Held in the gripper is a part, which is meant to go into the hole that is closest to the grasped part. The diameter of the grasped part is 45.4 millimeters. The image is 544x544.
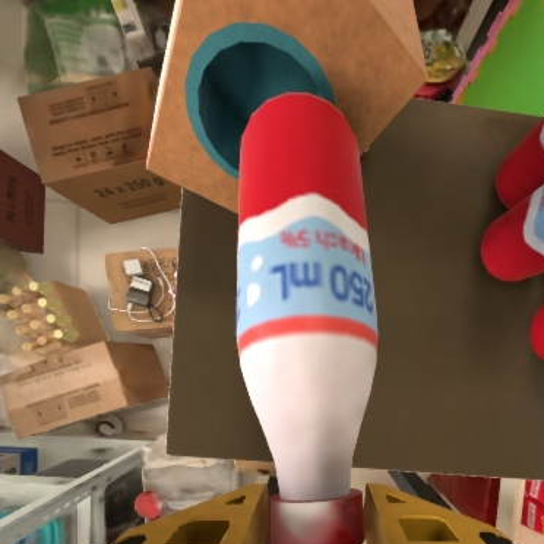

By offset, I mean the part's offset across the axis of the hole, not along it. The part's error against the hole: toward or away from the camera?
Away
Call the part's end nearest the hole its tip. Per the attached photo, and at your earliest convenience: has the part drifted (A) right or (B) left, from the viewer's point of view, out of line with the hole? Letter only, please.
A
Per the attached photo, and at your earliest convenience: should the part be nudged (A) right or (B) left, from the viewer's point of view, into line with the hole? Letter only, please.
B
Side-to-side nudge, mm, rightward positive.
-13.5 mm
